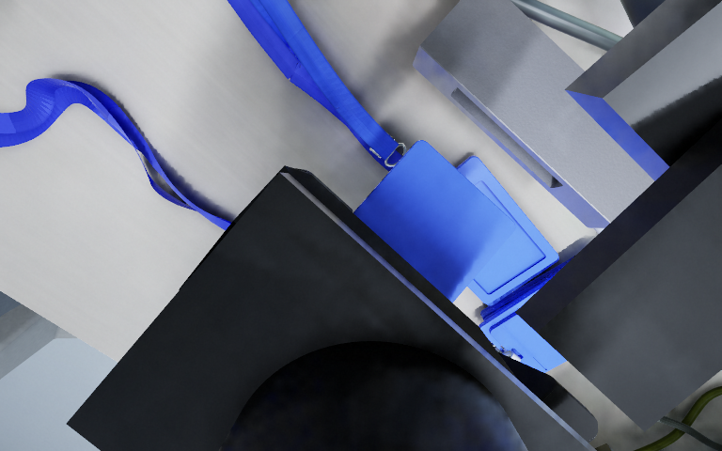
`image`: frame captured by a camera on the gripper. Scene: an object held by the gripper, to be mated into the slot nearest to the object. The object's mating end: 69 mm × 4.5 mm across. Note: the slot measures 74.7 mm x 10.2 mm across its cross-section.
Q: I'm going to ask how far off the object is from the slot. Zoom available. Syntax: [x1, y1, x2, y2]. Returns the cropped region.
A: [310, 50, 610, 350]
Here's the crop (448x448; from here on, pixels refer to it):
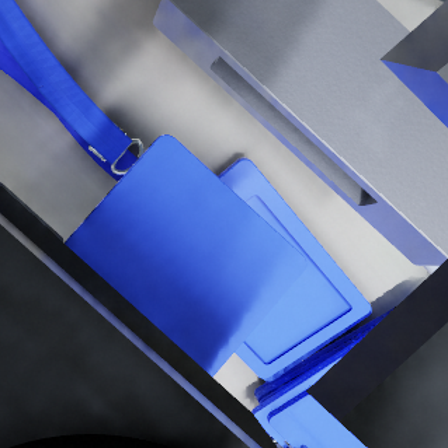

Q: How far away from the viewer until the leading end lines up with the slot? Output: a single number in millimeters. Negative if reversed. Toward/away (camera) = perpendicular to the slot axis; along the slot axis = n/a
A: +2

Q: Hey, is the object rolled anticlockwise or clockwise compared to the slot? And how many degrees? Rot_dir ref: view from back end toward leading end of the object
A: Clockwise, 1°

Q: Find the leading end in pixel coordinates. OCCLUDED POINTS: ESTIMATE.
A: [237, 197]

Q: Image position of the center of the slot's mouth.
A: [291, 133]

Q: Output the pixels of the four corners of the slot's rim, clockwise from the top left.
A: [218, 55], [378, 203], [359, 206], [208, 67]

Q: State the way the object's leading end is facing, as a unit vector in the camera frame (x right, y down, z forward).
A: [0.66, -0.75, 0.02]

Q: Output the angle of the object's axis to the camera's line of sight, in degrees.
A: 70°

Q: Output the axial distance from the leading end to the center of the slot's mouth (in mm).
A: 30 mm

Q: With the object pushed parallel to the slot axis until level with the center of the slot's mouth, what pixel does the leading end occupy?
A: [294, 132]
